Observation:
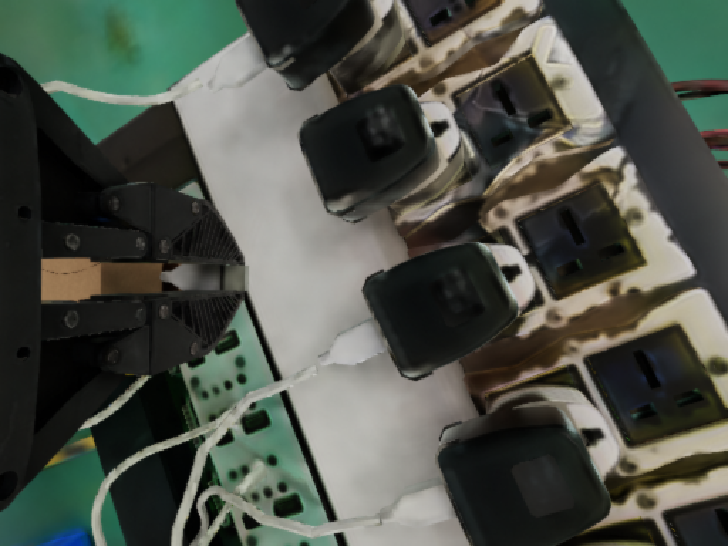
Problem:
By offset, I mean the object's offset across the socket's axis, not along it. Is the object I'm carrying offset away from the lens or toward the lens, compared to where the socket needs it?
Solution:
It's offset toward the lens.
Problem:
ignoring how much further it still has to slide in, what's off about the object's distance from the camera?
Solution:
it's too close
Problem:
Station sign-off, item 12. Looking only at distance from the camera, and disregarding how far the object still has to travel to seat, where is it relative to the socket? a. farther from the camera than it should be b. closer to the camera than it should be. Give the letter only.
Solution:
b
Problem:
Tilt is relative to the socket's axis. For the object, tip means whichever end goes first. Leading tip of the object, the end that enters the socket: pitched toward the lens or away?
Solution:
Toward the lens
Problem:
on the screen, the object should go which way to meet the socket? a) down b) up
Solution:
a
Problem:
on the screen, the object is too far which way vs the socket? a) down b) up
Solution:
b
